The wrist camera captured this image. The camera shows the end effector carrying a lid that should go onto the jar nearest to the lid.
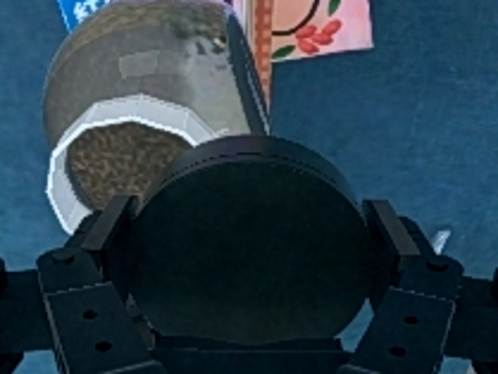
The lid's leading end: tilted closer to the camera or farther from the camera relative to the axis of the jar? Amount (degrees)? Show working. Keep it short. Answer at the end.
Leading end at (249, 241)
10 mm back along its center line: (249, 261)
If it were straight, that would be at (249, 266)
The difference has a component of 4.0 px closer to the camera
At about 2.73 px/mm, that's 4.0 / 2.73 = 1.5 mm
Its back end leans asin(1.5 / 10) = 9° that way, so its leading end points farther from the camera
=> farther, 9°
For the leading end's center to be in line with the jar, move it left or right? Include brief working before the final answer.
Leading end at (249, 241), jar at (135, 200)
Gap along the axis ≈ 14.6 mm
Pushed straight on, it lands at (250, 209)
Its miss has a component of 114.9 px right
Scale that way ≈ 3.3 px/mm
Offset = 114.9 / 3.3 = 34.8 mm
=> left
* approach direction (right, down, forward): [0.03, -0.53, 0.85]
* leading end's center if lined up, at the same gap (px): (126, 231)
